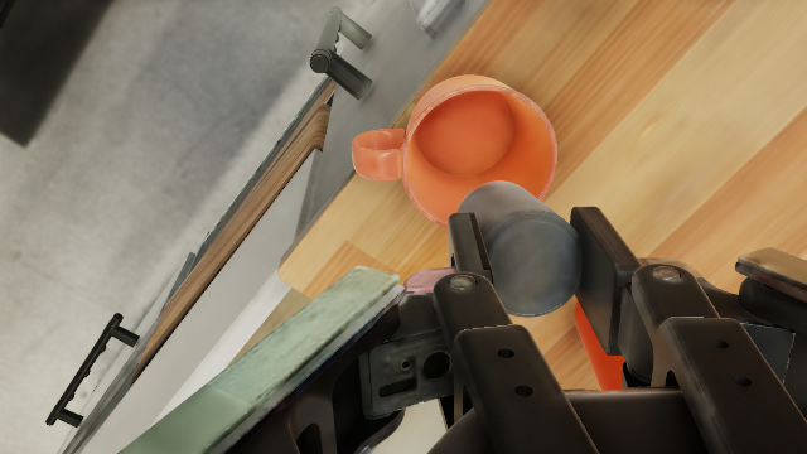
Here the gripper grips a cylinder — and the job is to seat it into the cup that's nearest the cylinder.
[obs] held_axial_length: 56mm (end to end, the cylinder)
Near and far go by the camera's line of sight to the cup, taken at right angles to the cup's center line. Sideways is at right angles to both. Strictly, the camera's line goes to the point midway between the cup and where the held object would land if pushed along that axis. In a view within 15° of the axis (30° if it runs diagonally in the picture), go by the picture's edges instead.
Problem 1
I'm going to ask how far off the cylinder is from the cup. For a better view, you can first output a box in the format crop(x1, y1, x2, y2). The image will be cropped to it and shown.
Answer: crop(320, 0, 720, 400)
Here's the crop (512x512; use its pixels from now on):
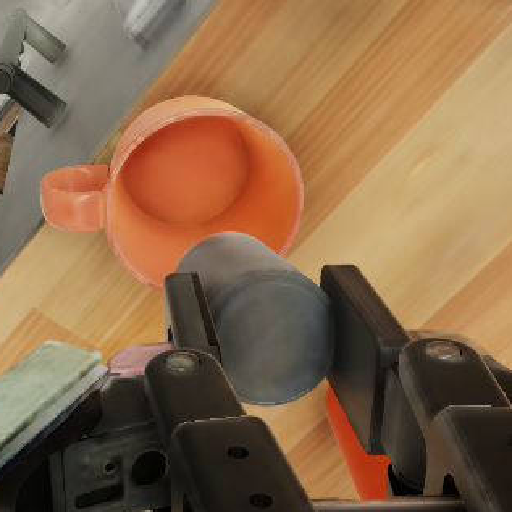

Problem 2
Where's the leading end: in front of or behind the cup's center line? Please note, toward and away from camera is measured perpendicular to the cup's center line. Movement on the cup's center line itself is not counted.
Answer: behind

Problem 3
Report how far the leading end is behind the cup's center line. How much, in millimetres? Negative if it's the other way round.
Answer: 7.0

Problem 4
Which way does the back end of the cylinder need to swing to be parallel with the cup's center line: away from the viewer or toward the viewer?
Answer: away

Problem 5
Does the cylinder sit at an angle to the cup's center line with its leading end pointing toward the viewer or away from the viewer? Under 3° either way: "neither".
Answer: away
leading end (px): (227, 285)
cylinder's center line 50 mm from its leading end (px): (267, 336)
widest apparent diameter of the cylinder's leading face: 111 px
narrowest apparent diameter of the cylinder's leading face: 107 px
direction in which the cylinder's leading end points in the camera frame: [-0.01, -0.20, 0.98]
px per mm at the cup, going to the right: 3.5
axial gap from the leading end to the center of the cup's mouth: 35.0 mm
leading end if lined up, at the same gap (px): (225, 259)
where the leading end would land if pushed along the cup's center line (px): (205, 232)
